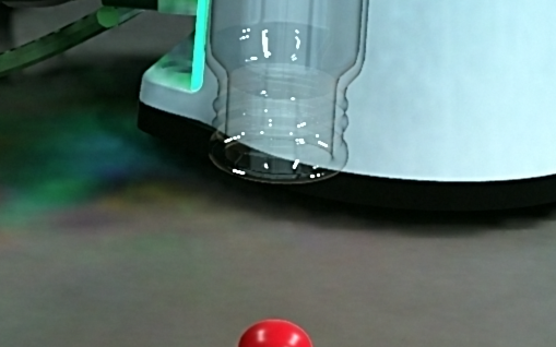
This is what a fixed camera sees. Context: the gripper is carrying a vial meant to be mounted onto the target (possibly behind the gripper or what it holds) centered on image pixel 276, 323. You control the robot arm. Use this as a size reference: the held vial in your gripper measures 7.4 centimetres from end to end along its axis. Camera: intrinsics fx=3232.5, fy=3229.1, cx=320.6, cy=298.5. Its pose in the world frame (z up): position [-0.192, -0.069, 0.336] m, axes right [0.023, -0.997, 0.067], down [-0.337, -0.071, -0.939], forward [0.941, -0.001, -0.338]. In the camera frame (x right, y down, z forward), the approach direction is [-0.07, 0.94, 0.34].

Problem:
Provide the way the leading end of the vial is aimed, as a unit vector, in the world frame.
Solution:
[0.06, -0.01, -1.00]

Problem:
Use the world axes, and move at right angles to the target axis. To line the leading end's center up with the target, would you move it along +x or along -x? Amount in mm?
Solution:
3 mm -x

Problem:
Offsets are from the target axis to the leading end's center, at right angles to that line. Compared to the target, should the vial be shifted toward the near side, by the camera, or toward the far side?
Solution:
Toward the near side, 3 mm.

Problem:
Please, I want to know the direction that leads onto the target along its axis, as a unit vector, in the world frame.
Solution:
[0.00, 0.00, -1.00]

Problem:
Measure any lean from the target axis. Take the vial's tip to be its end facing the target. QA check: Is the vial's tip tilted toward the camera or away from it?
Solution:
The tip is tilted 3° away from the camera.

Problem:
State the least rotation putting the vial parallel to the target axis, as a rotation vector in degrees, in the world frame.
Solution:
[0, 3, 0]

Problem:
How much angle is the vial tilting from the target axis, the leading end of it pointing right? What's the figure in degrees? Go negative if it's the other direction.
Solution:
0

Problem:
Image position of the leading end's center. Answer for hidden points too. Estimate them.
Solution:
[277, 160]

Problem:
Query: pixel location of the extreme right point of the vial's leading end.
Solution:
[347, 164]

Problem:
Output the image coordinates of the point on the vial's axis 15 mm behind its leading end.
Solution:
[282, 75]

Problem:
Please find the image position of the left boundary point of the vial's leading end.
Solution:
[208, 156]

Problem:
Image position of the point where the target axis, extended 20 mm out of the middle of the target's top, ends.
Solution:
[284, 211]

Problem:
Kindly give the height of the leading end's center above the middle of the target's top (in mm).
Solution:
28

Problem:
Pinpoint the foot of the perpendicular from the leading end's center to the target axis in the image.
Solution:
[287, 166]

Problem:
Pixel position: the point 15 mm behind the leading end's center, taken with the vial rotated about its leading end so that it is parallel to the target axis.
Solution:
[283, 73]

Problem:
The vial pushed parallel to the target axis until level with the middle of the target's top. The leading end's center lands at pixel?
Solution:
[267, 316]
